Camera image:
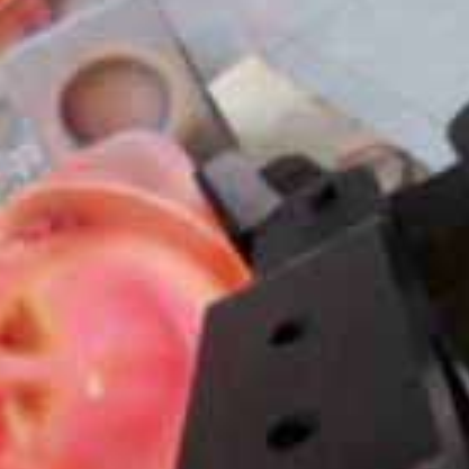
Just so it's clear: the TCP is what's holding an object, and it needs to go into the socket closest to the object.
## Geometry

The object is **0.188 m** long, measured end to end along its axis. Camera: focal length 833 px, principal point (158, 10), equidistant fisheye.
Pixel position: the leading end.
(138, 188)
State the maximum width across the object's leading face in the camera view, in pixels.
118 px
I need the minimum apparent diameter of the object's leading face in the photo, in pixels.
114 px
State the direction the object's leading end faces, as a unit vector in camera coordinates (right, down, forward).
[0.00, 0.12, 0.99]
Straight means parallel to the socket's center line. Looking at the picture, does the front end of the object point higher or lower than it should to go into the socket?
lower
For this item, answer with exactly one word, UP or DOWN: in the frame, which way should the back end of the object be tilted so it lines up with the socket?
DOWN
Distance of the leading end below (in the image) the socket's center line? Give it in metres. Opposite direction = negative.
0.0221
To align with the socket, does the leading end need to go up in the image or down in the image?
Up
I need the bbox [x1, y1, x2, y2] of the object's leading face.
[79, 130, 196, 245]
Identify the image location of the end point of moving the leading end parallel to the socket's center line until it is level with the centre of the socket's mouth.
(136, 180)
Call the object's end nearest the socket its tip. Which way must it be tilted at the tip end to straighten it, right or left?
left
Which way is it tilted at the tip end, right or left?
right
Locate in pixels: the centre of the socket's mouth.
(117, 114)
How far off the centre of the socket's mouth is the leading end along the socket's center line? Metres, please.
Can't tell exactly from nearly end-on: about 0.0050 to 0.0320 m. A look from the side would help.
